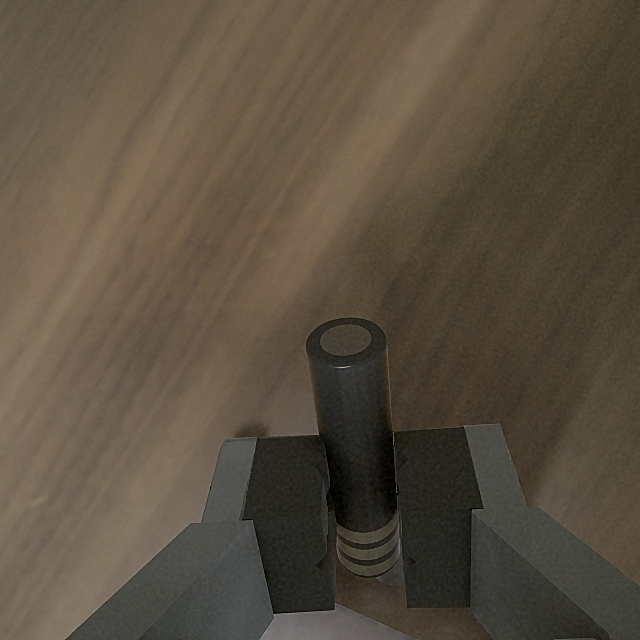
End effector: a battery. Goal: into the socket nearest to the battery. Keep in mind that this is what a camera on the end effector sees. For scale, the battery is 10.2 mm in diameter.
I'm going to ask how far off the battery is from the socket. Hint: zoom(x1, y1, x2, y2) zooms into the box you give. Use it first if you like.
zoom(210, 280, 570, 640)
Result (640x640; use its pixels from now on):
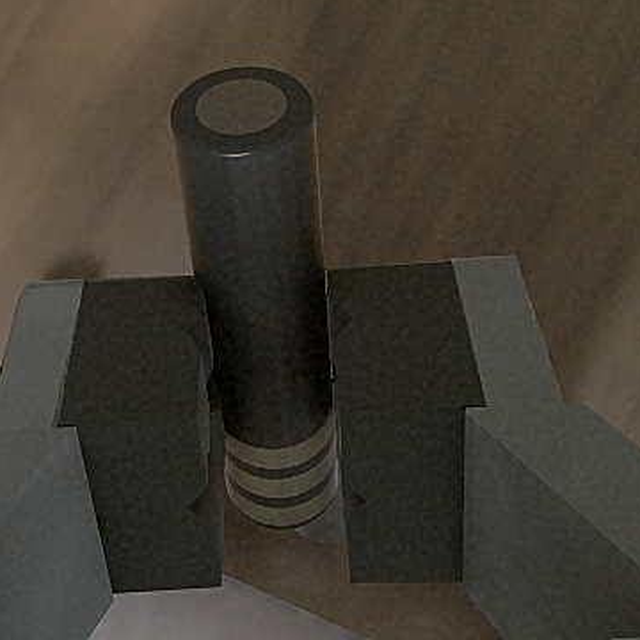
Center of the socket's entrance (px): (337, 500)
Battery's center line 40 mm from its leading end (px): (246, 155)
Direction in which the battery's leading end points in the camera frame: [0.11, 0.81, 0.57]
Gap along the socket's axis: 3.5 mm
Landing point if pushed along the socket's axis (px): (285, 518)

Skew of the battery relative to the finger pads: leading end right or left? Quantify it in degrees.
0°

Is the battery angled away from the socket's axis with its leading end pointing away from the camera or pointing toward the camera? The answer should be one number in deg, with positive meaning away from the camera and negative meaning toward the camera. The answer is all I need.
13

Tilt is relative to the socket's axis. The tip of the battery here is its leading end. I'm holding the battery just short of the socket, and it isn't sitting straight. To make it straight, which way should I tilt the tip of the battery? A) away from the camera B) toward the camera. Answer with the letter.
B

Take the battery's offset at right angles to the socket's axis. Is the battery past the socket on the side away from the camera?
No
